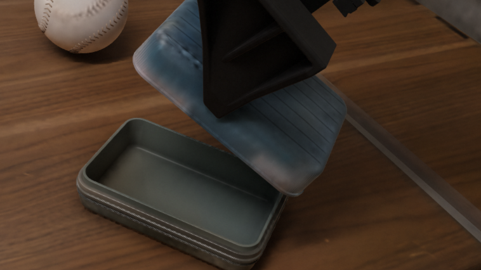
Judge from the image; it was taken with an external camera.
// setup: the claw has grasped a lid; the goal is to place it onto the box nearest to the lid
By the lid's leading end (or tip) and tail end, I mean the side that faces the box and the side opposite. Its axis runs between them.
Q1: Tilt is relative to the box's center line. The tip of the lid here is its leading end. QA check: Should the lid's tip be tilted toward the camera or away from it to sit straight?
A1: The tip should be tilted 8° toward the camera.
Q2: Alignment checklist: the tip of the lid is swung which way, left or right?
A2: left
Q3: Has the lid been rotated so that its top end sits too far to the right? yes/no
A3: yes
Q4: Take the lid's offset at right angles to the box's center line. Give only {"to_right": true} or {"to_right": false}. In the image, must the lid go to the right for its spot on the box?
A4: {"to_right": false}
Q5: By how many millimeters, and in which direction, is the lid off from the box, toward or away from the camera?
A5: 11.6 mm away from the camera
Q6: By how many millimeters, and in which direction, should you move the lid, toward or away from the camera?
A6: 11.6 mm toward the camera
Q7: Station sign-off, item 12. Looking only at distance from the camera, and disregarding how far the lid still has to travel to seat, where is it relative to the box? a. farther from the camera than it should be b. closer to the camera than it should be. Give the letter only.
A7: a
